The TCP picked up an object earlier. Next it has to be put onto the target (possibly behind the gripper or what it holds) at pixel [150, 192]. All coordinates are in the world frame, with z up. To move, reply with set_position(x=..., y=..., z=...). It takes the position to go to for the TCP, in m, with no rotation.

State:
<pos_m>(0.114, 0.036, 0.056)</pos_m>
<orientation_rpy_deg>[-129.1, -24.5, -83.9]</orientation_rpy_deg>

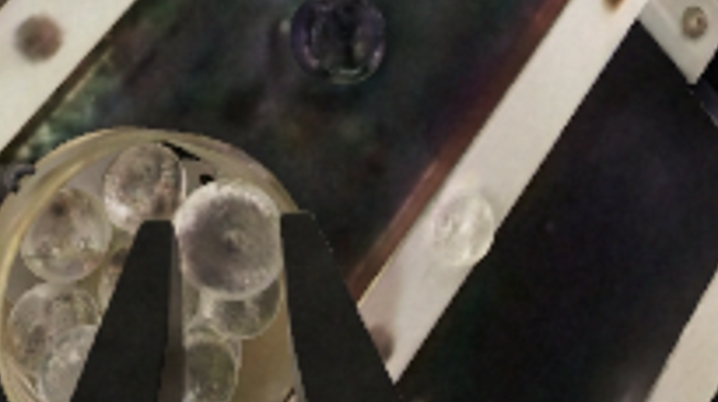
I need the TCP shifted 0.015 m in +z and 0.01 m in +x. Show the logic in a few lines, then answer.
Now at (0.114, 0.036, 0.056)
Move by (0.010, 0.000, 0.015)
x: 0.114 + 0.010 = 0.124
y: 0.036 + 0.000 = 0.036
z: 0.056 + 0.015 = 0.071
Final answer: set_position(x=0.124, y=0.036, z=0.071)
